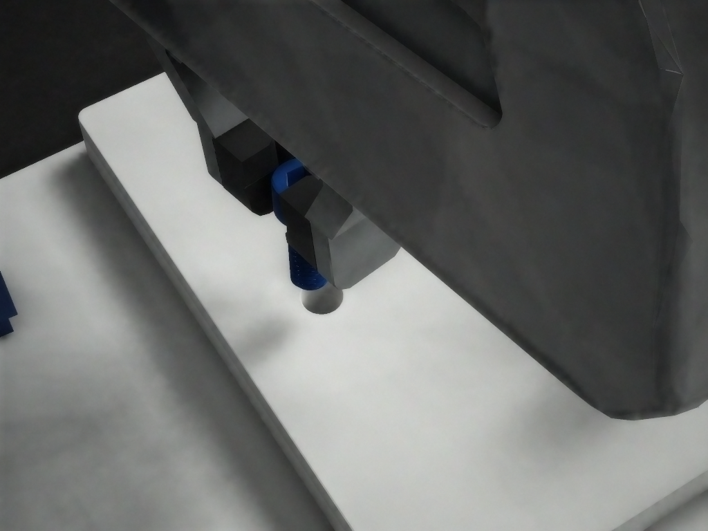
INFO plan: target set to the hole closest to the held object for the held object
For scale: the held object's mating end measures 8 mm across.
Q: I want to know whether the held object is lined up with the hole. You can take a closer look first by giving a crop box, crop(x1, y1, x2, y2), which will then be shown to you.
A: crop(240, 240, 370, 370)
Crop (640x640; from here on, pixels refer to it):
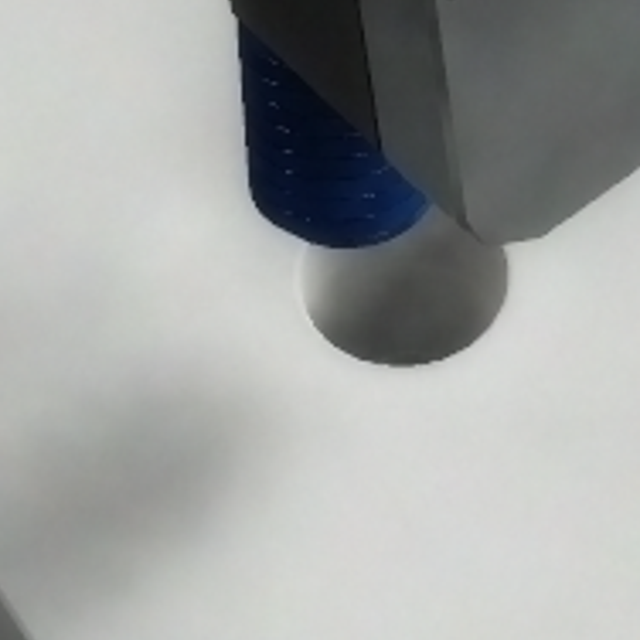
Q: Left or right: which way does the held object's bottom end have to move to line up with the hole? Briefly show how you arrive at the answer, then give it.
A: Lower end at (343, 184), hole at (402, 275)
Gap along the axis ≈ 10.4 mm
Pushed straight in, it lands at (351, 315)
Its miss has a component of 53.1 px left
Scale that way ≈ 22.97 px/mm
Offset = 53.1 / 22.97 = 2.3 mm
Answer: right
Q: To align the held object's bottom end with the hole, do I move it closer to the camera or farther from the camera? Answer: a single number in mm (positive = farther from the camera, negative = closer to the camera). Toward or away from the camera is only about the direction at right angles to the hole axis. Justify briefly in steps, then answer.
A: Lower end at (343, 184), hole at (402, 275)
Gap along the axis ≈ 10.4 mm
Pushed straight in, it lands at (351, 315)
Its miss has a component of 36.9 px closer to the camera
Scale that way ≈ 19.41 px/mm
Offset = 36.9 / 19.41 = 1.9 mm
Answer: 1.9
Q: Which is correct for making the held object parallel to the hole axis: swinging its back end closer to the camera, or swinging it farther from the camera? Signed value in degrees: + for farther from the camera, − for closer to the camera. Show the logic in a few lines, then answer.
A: Lower end at (343, 184)
10 mm back along its center line: (333, 20)
If it were straight, that would be at (335, 50)
The difference has a component of 31.1 px farther from the camera
At about 20.11 px/mm, that's 31.1 / 20.11 = 1.5 mm
Its back end leans asin(1.5 / 10) = 9° that way, so its lower end points closer to the camera
Answer: -9
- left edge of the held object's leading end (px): (247, 189)
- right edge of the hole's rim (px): (506, 269)
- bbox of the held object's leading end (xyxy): [248, 113, 439, 255]
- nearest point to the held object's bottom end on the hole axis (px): (396, 143)
